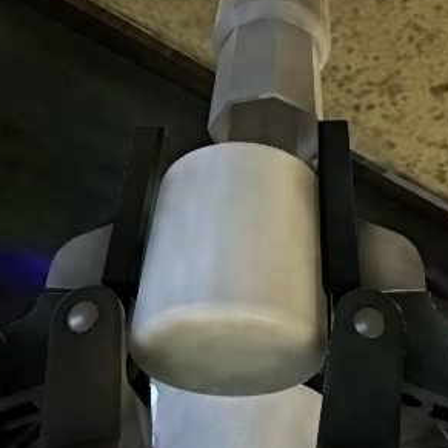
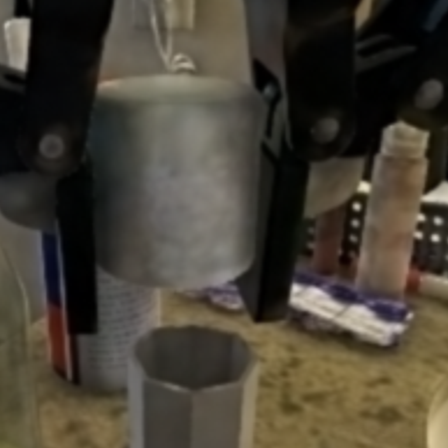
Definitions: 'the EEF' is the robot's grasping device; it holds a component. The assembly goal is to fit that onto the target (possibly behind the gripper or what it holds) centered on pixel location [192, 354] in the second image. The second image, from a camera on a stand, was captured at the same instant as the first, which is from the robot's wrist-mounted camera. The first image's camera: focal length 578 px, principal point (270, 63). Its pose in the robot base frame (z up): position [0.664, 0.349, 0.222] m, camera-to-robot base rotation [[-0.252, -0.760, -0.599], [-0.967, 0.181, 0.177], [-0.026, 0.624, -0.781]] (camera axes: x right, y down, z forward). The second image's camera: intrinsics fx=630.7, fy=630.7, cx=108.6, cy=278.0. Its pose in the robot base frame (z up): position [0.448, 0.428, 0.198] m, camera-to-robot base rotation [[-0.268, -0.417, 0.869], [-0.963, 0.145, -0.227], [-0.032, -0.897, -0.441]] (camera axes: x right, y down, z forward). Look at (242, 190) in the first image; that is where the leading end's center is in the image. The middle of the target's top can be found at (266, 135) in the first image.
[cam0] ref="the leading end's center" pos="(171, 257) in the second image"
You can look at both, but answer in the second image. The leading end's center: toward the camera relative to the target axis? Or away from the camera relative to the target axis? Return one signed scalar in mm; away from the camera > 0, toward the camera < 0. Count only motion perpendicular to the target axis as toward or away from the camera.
+5
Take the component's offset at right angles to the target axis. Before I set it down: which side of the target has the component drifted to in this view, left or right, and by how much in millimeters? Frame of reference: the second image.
Left, 5 millimeters
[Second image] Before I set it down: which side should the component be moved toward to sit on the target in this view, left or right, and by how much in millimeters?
Right, 5 millimeters
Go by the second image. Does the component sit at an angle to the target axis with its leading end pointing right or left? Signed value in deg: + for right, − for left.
-1
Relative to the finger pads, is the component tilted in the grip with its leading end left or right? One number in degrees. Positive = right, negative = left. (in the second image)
-1
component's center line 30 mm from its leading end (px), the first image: (234, 325)
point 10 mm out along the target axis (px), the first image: (265, 165)
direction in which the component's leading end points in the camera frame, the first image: [0.01, -0.64, 0.77]
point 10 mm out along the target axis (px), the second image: (194, 316)
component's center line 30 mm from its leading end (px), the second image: (175, 121)
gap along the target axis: 22 mm
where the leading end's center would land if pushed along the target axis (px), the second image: (170, 342)
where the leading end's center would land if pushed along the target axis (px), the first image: (248, 120)
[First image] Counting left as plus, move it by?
-5 mm
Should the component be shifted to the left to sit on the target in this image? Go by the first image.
No
